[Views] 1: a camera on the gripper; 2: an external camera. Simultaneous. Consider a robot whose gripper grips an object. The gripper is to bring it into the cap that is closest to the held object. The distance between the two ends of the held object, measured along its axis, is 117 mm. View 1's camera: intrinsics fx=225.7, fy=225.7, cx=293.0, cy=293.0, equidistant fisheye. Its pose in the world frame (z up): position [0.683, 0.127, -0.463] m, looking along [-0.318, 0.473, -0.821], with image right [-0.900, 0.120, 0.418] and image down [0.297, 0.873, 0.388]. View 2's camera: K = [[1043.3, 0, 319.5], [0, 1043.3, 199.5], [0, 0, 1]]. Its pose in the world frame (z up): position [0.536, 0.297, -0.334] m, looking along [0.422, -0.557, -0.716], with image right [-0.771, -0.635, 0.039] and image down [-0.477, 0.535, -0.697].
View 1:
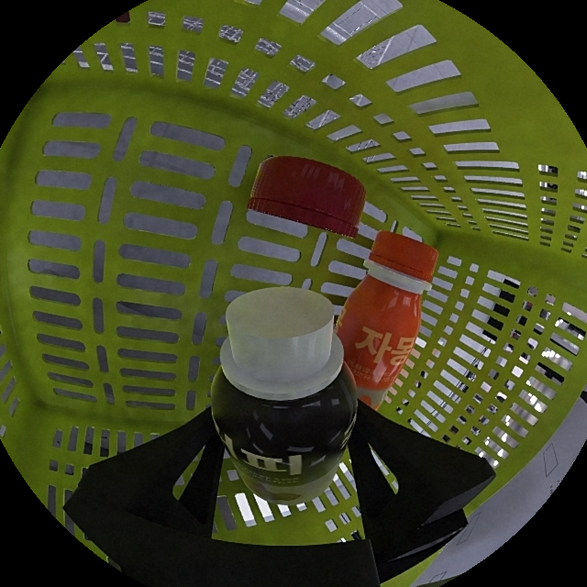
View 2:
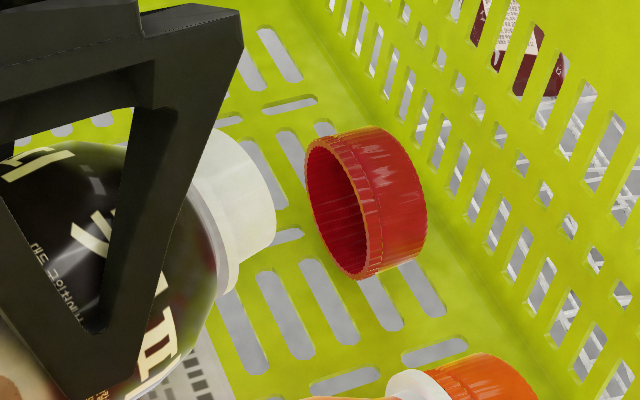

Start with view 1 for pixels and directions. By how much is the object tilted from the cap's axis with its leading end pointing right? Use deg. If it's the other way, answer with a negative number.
-15.4
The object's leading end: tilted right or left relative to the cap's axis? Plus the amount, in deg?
15.4° left
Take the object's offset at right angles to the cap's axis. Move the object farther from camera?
Yes
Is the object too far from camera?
No
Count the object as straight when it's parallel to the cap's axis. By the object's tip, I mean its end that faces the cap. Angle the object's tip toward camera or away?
away
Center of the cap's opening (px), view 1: [301, 222]
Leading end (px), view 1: [279, 307]
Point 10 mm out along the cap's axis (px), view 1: [293, 249]
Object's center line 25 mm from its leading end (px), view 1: [282, 367]
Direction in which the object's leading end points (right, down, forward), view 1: [-0.01, -0.92, -0.40]
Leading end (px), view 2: [232, 188]
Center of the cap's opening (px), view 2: [335, 210]
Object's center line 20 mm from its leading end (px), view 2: [168, 225]
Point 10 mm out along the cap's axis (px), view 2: [301, 221]
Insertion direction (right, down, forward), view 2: [0.90, -0.28, 0.33]
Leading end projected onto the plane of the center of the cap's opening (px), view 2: [327, 160]
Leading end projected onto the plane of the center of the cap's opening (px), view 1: [303, 222]
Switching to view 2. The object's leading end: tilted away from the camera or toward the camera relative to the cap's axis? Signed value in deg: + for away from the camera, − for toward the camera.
12.2
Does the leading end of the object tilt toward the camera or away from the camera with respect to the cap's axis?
Away
